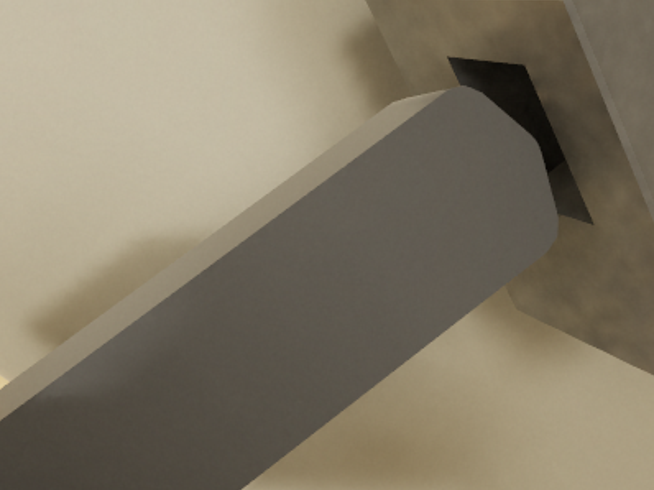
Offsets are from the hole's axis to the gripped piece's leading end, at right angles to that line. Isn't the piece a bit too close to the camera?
Yes
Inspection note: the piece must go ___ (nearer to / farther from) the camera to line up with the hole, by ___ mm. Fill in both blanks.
Farther from, 2 mm
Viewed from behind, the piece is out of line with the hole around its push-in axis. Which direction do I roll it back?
Clockwise
